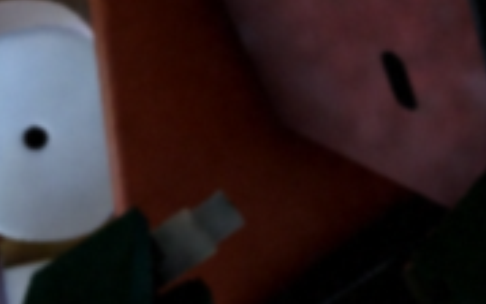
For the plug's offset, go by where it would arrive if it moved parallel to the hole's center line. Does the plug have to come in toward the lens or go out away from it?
in
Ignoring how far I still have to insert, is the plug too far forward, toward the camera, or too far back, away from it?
It's too far back.
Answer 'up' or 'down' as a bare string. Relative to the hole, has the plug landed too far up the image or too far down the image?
down
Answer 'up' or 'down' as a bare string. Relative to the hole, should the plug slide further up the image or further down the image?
up
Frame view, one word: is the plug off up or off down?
down
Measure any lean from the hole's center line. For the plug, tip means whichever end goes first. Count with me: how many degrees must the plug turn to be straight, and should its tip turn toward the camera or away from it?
13 degrees, away from the camera.
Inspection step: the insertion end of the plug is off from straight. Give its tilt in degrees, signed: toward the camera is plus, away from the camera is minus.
13°
